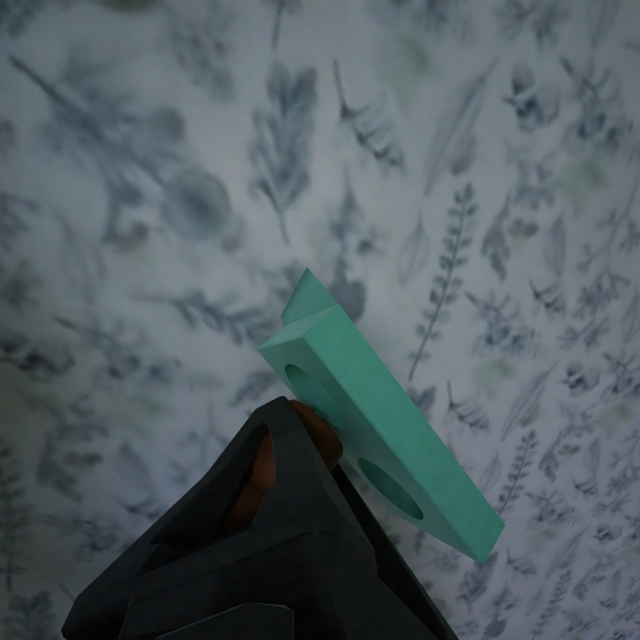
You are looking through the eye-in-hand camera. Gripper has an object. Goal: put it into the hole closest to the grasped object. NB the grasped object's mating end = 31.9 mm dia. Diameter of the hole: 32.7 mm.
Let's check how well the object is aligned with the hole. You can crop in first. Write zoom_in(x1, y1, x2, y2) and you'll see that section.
zoom_in(100, 340, 380, 620)
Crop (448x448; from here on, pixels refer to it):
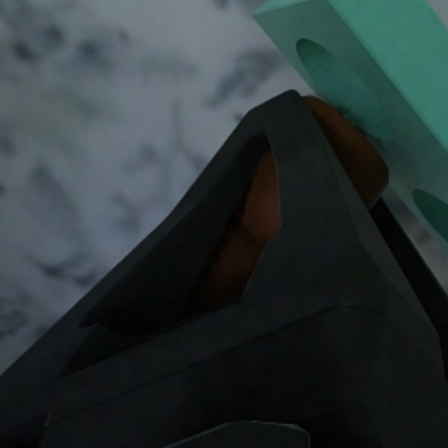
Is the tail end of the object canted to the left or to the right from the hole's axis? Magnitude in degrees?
1° right
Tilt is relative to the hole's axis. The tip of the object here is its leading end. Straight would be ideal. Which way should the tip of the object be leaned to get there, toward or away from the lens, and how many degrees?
Away from the lens, 2°
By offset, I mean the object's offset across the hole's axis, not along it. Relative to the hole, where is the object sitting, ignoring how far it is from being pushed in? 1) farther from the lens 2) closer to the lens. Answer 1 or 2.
1
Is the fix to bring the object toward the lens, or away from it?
Toward the lens, 12.6 mm.
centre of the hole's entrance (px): (343, 90)
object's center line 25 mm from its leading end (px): (277, 213)
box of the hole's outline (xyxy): [295, 38, 394, 140]
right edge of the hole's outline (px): (391, 140)
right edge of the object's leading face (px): (391, 177)
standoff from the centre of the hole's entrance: 0.38 cm
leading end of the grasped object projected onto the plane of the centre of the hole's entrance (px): (357, 123)
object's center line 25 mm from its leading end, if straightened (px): (275, 210)
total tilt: 3°
